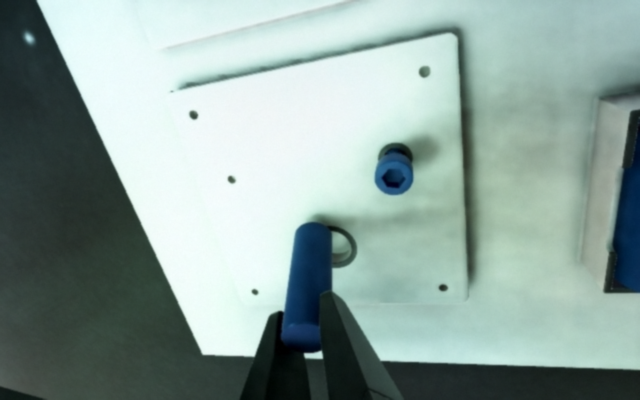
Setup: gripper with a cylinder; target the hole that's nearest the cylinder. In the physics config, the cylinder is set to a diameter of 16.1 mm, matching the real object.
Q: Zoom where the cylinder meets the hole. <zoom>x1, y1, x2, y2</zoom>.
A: <zoom>180, 160, 400, 380</zoom>
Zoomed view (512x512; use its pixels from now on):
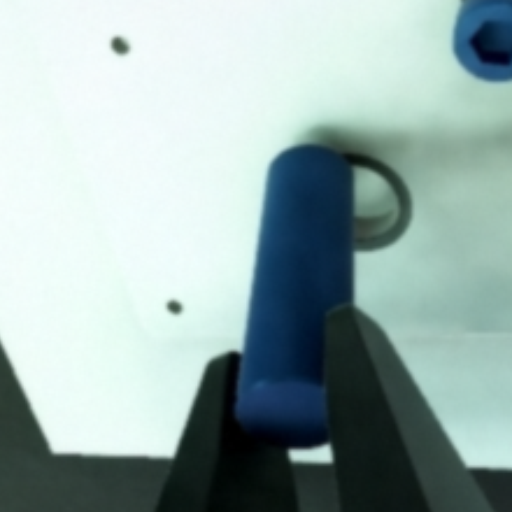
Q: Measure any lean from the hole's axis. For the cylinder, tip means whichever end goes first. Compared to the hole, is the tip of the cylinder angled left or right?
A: Left.
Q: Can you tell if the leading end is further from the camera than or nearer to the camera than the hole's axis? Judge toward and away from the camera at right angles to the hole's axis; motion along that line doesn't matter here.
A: Nearer
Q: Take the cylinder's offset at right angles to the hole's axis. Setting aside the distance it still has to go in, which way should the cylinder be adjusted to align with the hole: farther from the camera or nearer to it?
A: Farther
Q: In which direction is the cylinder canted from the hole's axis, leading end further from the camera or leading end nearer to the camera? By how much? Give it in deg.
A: 5° nearer
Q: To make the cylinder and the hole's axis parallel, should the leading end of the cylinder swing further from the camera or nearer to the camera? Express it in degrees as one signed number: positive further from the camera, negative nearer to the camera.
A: +5
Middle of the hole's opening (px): (354, 204)
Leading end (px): (310, 177)
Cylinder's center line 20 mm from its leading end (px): (305, 257)
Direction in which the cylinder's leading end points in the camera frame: [0.03, -0.57, 0.82]
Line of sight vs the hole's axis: 36°
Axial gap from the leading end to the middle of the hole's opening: 4.7 mm
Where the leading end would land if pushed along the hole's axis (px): (316, 164)
